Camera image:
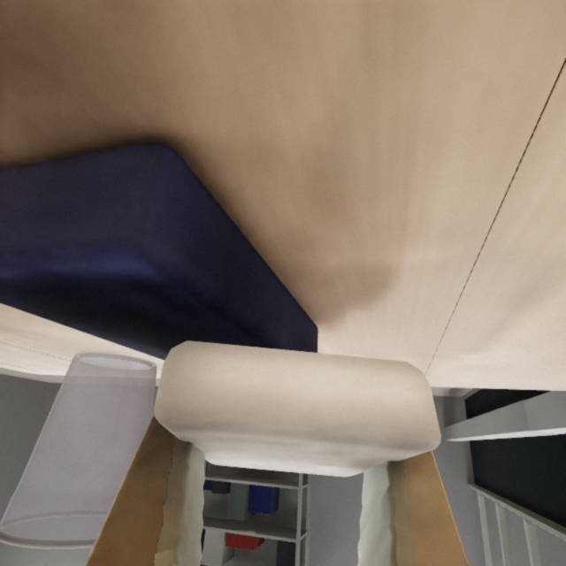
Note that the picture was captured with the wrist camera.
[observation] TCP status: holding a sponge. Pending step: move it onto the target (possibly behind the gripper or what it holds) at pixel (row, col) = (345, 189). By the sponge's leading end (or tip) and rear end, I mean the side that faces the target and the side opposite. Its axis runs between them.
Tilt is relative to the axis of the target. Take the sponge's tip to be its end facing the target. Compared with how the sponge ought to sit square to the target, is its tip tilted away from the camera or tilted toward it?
Away from the camera

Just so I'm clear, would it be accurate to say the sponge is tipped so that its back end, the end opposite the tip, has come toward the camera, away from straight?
Yes

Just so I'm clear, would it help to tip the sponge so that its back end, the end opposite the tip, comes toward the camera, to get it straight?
No

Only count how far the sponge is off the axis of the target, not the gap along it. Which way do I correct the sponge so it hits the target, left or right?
left

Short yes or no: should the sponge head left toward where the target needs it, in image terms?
Yes

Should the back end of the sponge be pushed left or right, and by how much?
Right, 2°
